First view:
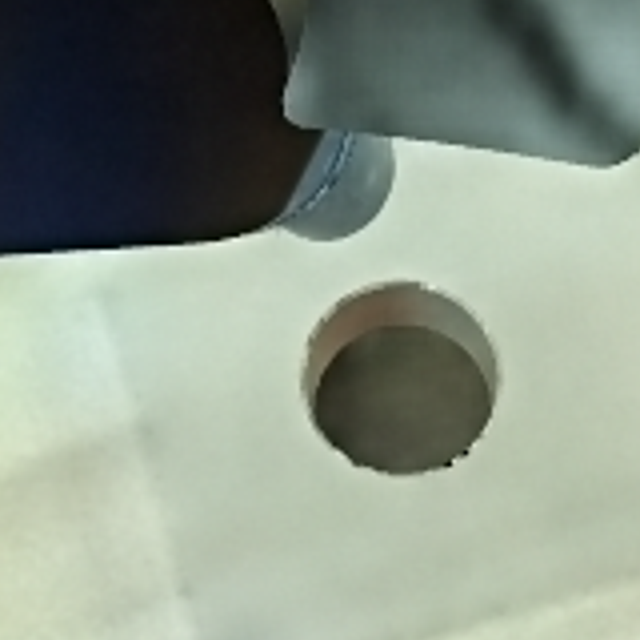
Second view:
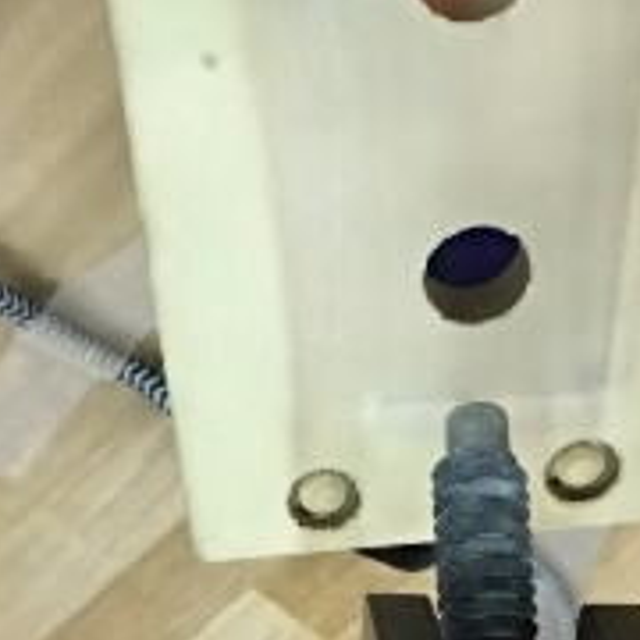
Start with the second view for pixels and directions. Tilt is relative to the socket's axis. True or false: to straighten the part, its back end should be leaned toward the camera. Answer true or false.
true
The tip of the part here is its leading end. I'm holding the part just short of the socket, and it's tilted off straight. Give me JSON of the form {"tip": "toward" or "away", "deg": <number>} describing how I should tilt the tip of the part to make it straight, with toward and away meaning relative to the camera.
{"tip": "away", "deg": 23}
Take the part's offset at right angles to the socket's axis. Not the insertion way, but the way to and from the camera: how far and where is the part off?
1.2 mm too far from the camera
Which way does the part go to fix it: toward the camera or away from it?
Toward the camera, 1.2 mm.
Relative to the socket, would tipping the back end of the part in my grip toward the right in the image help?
Yes
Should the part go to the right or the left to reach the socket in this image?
The right
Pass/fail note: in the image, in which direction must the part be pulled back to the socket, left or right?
Right
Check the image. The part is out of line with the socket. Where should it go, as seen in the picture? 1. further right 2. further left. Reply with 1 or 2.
1
